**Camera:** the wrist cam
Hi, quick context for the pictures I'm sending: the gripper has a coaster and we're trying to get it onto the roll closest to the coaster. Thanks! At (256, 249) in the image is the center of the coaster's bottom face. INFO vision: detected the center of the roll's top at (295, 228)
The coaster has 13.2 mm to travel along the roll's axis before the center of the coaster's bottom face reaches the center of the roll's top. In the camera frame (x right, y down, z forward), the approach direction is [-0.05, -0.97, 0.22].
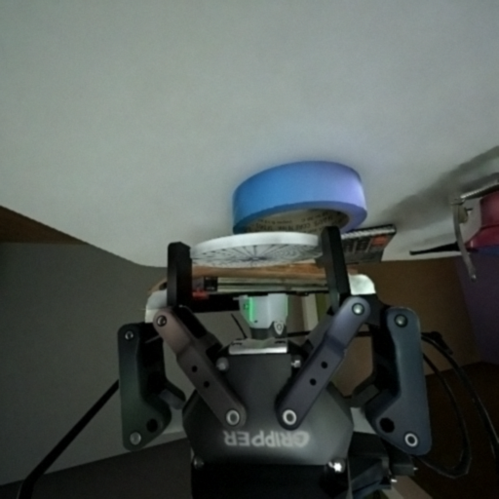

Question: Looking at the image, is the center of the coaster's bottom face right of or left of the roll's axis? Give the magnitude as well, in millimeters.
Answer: 31 mm left
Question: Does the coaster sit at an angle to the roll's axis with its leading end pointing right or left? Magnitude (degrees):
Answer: 0°
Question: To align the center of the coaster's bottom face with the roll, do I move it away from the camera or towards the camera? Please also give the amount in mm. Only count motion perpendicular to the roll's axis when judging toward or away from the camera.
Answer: Unclear from this view: probably between 4 mm towards and 6 mm away. A closer look or another angle would help.
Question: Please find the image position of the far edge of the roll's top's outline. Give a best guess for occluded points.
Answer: (292, 243)
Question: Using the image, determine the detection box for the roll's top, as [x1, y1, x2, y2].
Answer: [232, 200, 366, 244]
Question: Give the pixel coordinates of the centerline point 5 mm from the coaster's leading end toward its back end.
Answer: (257, 255)
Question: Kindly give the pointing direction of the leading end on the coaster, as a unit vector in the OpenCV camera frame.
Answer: [-0.06, -0.98, 0.20]
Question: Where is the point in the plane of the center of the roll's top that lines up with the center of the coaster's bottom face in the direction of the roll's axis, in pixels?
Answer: (255, 233)
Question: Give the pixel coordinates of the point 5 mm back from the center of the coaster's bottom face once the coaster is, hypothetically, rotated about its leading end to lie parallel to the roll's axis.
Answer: (257, 255)
